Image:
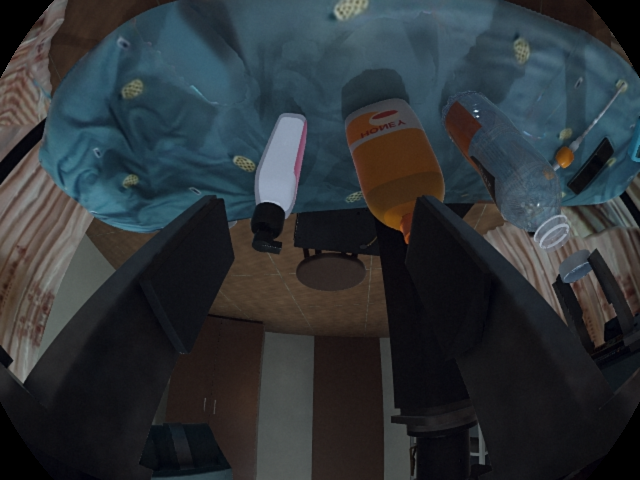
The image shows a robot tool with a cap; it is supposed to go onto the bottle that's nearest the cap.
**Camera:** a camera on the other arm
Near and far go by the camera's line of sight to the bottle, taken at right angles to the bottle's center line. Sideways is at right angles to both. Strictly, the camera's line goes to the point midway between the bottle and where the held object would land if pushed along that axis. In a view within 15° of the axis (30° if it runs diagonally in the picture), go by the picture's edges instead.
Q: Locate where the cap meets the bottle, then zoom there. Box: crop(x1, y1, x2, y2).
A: crop(510, 200, 610, 300)
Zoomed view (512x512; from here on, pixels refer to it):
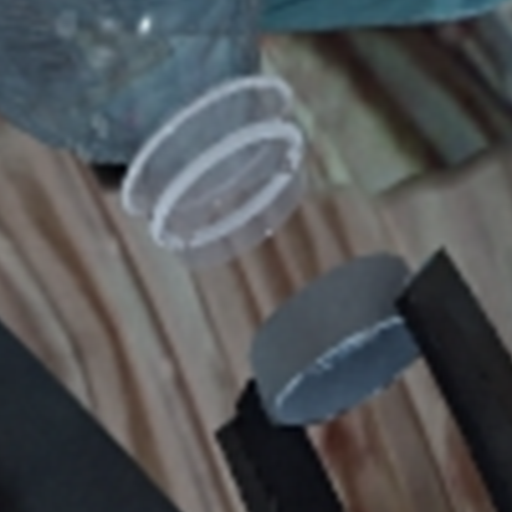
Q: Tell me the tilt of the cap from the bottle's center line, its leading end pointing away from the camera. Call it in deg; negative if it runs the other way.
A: +5
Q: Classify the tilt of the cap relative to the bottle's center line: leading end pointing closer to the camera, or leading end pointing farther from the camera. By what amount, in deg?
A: 5° farther
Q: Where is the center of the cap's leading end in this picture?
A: (327, 311)
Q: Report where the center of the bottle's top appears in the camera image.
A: (245, 219)
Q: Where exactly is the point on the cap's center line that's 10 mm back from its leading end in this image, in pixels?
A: (349, 364)
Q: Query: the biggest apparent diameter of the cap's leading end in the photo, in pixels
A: 187
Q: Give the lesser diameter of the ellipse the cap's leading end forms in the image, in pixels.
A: 69
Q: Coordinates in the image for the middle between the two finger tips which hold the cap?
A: (334, 346)
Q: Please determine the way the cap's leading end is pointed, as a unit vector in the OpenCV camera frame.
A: [0.10, -0.79, 0.60]
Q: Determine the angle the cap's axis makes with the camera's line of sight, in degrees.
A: 70
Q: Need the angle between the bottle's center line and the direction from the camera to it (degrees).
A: 70
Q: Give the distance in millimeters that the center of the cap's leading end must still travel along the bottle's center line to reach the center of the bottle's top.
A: 23 mm
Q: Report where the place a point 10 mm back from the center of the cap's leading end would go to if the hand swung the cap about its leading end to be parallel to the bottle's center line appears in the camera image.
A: (351, 364)
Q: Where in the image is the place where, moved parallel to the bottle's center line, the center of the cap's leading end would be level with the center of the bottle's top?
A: (270, 195)
